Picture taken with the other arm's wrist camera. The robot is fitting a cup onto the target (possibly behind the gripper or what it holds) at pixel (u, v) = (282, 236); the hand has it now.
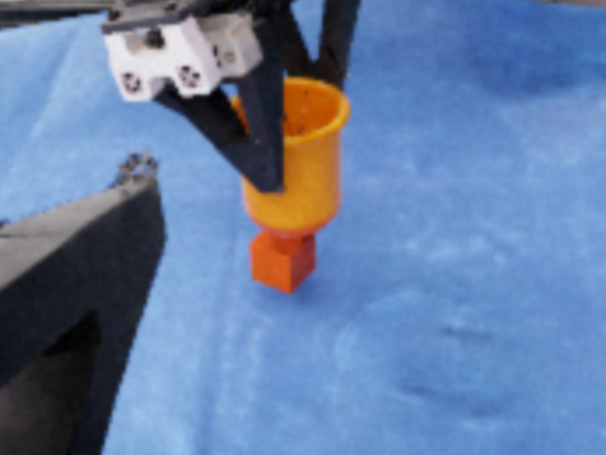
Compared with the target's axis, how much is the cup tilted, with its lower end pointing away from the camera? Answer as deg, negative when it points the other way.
-1
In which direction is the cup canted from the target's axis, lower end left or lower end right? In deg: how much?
Right, 1°
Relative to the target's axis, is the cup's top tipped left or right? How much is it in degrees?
Left, 1°
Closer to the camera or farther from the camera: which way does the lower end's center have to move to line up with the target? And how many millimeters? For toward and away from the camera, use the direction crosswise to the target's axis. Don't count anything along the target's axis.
Unclear from this view: somewhere between 7.0 mm closer and 5.0 mm farther. I'd look again from closer, or from another side.
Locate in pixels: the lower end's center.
[294, 215]
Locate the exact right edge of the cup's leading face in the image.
[331, 212]
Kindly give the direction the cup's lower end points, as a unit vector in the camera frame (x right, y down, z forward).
[0.01, 0.77, 0.64]
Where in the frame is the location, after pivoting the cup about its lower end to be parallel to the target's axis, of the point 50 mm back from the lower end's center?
[291, 133]
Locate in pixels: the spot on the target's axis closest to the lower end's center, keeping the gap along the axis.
[281, 220]
